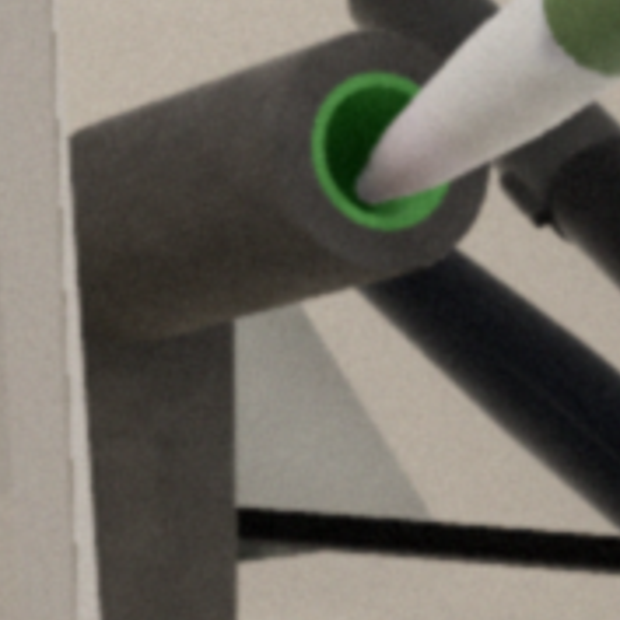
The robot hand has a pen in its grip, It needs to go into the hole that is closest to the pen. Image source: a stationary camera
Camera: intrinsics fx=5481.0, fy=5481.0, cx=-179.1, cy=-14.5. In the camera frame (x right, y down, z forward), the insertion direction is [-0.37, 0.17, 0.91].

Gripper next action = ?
Swing the pen's rear end 12 deg toward the bottom of the picture and 5 deg to the near side, pivoting on its leading end. Move the pen 2.4 mm toward the top of the picture and 3.8 mm to the far side. Then slide it straight in.
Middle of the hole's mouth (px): [383, 150]
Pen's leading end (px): [362, 194]
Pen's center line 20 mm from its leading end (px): [508, 83]
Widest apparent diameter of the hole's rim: 133 px
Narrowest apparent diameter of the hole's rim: 115 px
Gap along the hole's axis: 2.3 mm
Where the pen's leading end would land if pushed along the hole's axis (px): [346, 199]
